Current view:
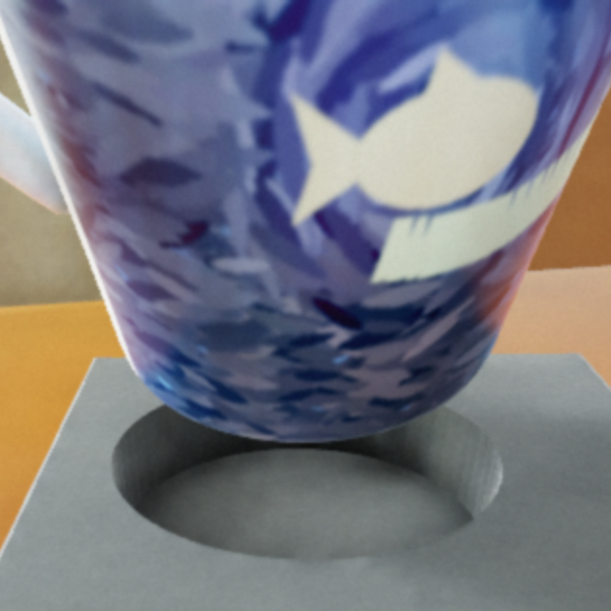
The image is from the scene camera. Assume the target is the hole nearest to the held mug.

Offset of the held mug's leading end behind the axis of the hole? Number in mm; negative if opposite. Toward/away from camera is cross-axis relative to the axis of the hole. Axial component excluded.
+10.3
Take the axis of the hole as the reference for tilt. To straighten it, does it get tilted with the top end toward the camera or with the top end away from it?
Top away
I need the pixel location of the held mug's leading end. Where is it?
(305, 329)
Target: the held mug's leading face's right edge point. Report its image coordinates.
(487, 328)
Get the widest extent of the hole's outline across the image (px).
390 px
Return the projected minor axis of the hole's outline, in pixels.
182 px
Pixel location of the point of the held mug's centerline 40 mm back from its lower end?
(310, 67)
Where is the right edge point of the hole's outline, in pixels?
(499, 454)
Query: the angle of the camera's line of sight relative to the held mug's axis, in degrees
57 degrees
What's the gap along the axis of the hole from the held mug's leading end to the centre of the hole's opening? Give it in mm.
18.7 mm
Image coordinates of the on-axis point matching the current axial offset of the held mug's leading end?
(307, 349)
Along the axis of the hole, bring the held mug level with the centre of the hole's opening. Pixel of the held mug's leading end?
(301, 426)
